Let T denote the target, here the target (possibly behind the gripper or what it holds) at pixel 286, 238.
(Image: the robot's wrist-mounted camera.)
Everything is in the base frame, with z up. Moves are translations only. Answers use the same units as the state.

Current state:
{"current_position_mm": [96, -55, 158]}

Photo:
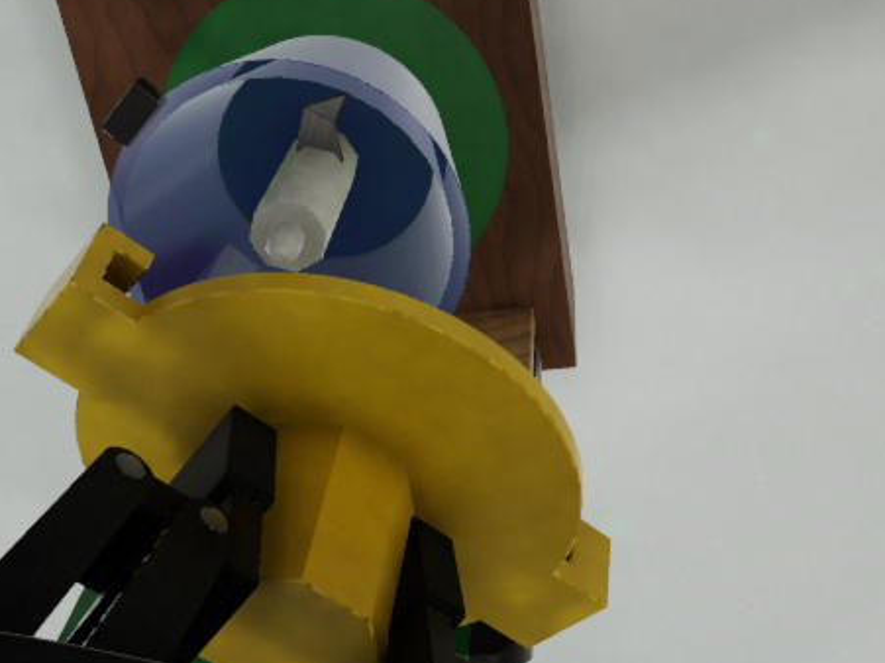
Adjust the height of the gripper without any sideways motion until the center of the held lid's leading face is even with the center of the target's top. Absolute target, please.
[96, -55, 102]
